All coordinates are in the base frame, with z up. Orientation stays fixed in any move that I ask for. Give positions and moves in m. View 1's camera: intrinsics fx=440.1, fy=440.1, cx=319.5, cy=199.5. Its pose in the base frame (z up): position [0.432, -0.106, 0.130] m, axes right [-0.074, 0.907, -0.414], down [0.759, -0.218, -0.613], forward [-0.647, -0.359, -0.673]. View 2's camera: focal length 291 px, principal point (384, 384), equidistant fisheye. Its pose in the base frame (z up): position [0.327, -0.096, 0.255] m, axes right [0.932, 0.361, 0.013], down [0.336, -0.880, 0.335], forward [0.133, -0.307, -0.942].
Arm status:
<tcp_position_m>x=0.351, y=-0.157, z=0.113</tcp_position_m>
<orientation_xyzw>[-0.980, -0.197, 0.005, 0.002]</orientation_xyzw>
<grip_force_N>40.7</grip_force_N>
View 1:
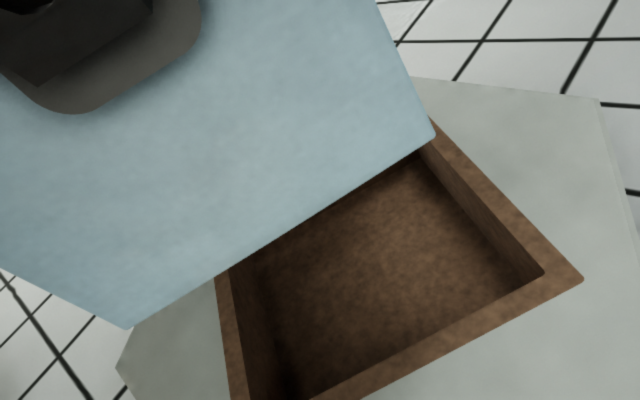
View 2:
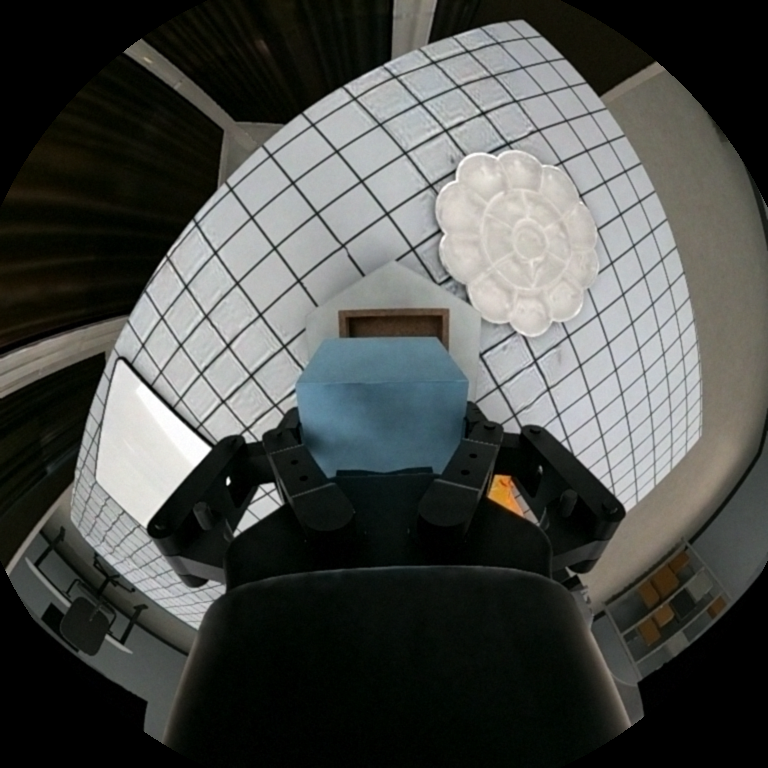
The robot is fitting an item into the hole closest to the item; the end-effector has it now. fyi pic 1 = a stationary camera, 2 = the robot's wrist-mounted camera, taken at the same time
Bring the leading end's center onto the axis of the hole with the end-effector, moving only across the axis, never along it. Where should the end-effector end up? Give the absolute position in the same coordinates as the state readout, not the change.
x=0.358, y=-0.146, z=0.113
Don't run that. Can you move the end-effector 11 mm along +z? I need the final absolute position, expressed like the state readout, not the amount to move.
x=0.351, y=-0.157, z=0.124
